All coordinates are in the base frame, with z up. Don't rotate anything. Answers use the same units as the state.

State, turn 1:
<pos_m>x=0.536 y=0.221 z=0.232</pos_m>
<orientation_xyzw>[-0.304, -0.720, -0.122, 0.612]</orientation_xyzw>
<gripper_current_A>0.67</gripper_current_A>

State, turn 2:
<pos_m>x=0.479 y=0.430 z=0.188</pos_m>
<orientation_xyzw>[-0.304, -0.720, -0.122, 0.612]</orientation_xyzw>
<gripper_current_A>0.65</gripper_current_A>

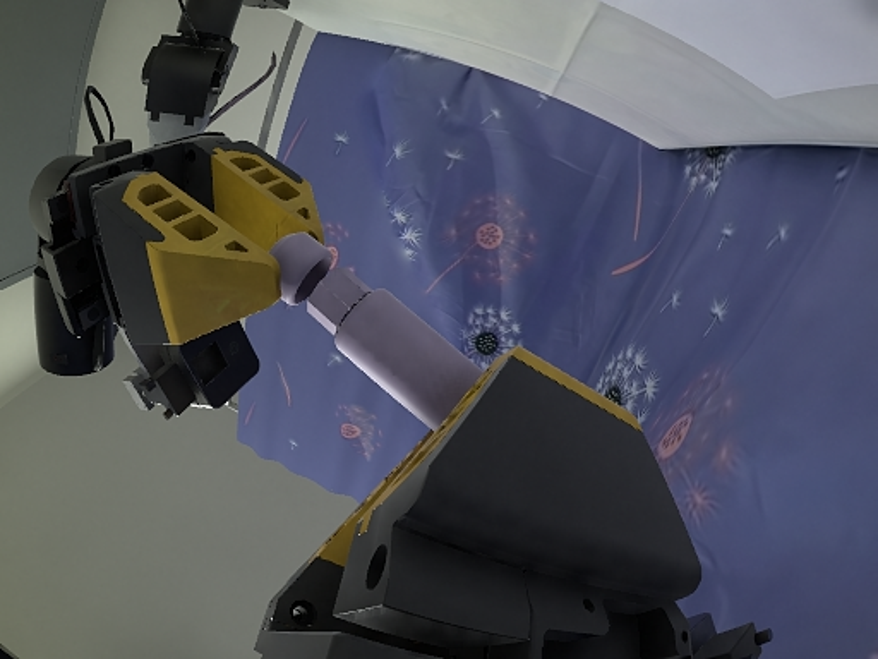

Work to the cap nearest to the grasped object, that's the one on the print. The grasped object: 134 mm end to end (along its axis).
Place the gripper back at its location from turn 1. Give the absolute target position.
x=0.536 y=0.221 z=0.232
